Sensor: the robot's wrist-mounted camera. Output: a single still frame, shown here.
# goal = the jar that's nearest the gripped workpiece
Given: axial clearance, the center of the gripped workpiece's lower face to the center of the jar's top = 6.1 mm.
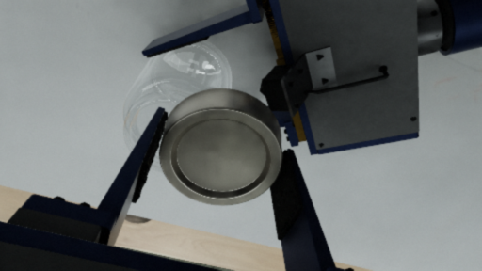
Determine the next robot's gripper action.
Move the gripped workpiece 32.3 mm left and 10.3 mm away from the camera. Then slide it straight on.
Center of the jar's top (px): [170, 140]
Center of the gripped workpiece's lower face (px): [222, 142]
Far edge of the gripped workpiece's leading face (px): [212, 185]
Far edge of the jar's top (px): [166, 175]
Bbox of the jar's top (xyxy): [122, 98, 217, 175]
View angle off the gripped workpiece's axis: 34°
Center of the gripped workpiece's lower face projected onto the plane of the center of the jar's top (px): [223, 136]
